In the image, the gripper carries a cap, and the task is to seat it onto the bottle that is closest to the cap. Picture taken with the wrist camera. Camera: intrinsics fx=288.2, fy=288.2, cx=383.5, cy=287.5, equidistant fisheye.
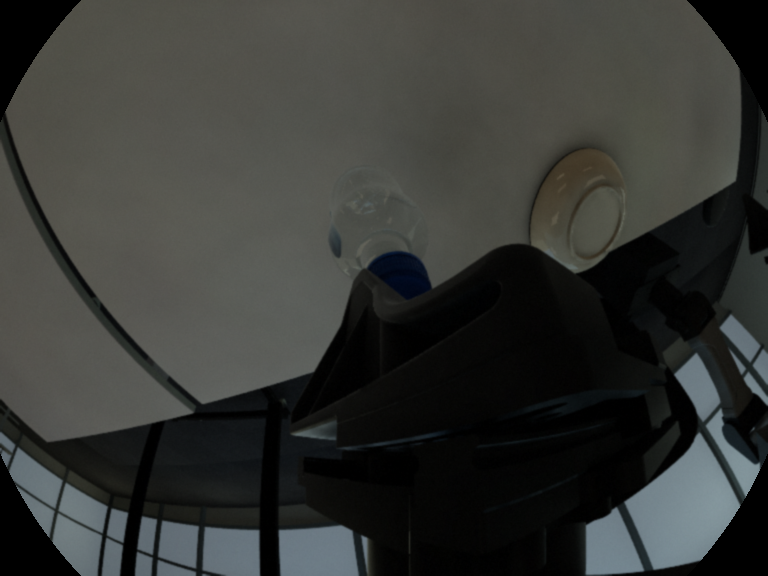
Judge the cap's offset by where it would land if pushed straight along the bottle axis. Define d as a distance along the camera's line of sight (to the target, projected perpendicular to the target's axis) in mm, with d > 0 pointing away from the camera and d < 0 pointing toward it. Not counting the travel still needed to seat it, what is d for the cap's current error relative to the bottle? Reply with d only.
3
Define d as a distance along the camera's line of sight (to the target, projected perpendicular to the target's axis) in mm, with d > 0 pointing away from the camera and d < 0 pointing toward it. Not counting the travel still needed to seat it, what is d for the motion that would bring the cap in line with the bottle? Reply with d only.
-3
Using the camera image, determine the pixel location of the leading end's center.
(395, 277)
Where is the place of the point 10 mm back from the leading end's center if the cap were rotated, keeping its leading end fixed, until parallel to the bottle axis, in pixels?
(399, 288)
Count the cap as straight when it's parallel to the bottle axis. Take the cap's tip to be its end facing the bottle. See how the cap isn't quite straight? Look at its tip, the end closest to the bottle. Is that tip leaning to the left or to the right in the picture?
Right
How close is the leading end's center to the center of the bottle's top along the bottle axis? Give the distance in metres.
0.002 m
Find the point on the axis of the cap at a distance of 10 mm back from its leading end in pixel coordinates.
(398, 290)
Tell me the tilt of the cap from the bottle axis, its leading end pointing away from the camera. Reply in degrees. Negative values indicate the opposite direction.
-4
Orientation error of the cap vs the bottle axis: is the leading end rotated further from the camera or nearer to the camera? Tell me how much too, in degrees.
4° nearer
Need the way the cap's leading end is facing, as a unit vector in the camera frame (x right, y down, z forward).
[-0.11, -0.64, 0.76]
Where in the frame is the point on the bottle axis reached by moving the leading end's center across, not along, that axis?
(390, 273)
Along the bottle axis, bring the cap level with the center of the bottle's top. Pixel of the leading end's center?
(394, 275)
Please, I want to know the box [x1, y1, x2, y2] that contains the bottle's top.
[364, 248, 414, 293]
